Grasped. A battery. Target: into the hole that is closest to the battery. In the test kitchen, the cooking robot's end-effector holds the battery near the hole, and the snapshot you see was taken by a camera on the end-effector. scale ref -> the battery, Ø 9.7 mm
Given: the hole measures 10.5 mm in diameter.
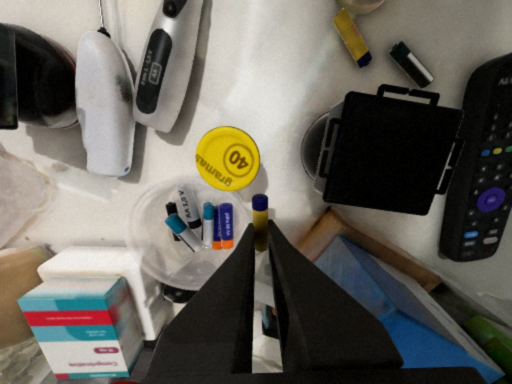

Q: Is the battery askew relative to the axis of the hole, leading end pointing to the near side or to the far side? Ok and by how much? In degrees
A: Near side, 4°

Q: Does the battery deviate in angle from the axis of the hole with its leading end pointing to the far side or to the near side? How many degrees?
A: Near side, 4°

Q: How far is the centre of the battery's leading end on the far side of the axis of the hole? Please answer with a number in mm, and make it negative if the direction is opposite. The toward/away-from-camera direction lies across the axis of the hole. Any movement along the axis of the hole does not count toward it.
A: -0.5
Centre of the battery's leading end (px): (261, 247)
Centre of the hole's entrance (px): (269, 269)
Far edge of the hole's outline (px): (269, 263)
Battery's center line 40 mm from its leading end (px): (259, 198)
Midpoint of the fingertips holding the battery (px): (260, 228)
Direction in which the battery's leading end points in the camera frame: [0.04, 0.87, 0.49]
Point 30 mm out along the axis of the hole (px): (270, 244)
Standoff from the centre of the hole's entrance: 28.1 mm
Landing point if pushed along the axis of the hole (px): (262, 270)
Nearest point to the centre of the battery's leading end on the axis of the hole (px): (270, 246)
